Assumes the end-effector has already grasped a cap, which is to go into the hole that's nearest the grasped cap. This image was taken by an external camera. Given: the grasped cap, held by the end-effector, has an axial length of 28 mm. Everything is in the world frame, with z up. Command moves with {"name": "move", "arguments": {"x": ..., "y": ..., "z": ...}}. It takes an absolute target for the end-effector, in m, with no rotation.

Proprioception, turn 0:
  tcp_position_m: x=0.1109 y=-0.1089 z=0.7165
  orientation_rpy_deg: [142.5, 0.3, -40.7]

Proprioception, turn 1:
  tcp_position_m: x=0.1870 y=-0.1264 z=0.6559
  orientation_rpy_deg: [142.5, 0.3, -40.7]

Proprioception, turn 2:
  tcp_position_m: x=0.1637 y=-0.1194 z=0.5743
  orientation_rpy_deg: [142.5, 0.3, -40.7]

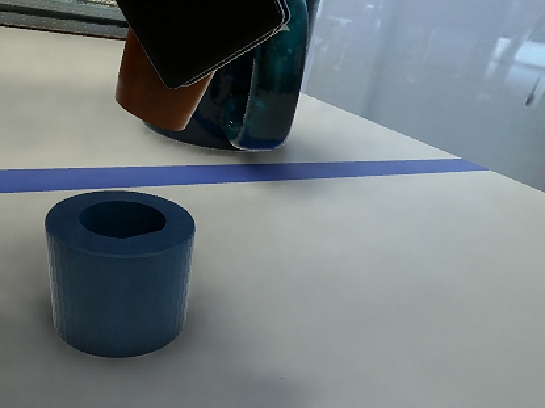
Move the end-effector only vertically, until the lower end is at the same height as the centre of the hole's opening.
{"name": "move", "arguments": {"x": 0.1637, "y": -0.1194, "z": 0.5500}}
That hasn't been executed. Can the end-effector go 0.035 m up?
{"name": "move", "arguments": {"x": 0.1637, "y": -0.1194, "z": 0.6093}}
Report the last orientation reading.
[142.5, 0.3, -40.7]
